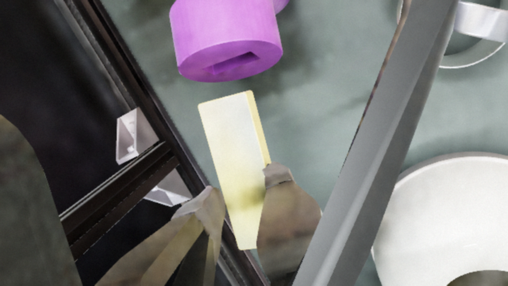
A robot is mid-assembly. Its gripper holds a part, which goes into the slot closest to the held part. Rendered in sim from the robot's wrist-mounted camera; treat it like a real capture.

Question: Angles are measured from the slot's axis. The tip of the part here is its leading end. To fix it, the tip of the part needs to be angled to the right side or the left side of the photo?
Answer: It needs to be angled to the right side.

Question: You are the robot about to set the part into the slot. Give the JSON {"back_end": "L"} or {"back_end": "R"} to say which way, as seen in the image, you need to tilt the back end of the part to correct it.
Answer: {"back_end": "L"}

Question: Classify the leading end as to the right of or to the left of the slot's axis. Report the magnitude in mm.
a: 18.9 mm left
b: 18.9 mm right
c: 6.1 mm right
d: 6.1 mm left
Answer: d

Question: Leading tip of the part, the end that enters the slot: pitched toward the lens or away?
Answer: Toward the lens

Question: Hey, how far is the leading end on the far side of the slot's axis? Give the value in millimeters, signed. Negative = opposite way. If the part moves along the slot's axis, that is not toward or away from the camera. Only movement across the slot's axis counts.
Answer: -2.0

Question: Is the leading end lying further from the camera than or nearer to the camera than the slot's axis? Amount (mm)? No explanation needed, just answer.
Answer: nearer, 2.0 mm

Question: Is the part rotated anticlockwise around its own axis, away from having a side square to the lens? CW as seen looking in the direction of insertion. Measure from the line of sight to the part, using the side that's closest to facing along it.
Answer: yes

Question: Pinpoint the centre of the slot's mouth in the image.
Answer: (231, 63)

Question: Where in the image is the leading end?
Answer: (224, 96)

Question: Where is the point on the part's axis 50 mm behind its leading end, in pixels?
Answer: (251, 194)

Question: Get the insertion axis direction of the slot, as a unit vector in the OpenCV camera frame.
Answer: [-0.18, -0.97, 0.16]

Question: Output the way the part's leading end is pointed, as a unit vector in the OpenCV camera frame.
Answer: [-0.26, -0.96, -0.14]

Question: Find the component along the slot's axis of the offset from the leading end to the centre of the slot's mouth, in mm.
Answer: 16.7 mm

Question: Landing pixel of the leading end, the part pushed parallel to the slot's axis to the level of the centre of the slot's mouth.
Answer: (218, 64)

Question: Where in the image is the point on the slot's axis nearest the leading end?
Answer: (237, 95)
